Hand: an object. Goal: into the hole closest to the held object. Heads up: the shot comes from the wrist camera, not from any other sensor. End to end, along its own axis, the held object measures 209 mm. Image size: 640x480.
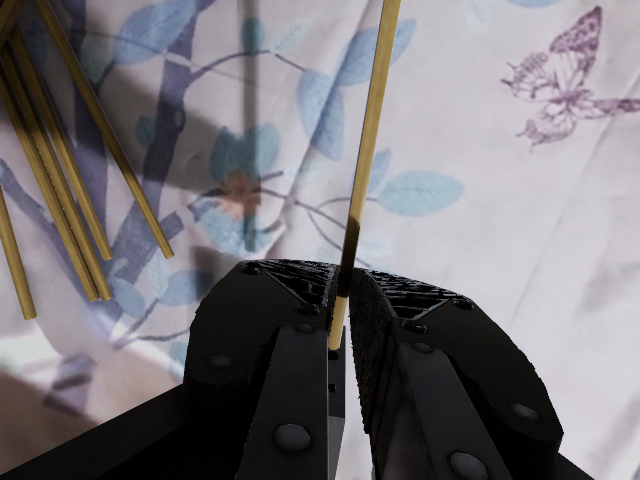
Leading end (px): [332, 347]
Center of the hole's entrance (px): [331, 355]
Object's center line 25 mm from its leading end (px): [342, 290]
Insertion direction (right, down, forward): [-0.12, 0.94, 0.31]
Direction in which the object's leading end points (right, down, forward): [-0.15, 0.97, 0.21]
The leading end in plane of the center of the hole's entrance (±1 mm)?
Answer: No
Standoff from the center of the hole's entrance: 6.4 mm
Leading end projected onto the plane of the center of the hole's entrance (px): [330, 360]
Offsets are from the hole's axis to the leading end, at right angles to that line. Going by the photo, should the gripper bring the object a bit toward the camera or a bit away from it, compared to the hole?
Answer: A bit away from the camera, 3.3 mm.
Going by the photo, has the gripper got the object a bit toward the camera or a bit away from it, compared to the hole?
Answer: A bit toward the camera, 3.3 mm.
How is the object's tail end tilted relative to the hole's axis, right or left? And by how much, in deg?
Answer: 1 degree right
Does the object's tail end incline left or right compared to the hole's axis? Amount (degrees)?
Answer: 1 degree right
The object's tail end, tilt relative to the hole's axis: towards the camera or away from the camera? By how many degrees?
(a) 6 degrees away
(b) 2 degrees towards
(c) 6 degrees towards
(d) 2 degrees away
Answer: a
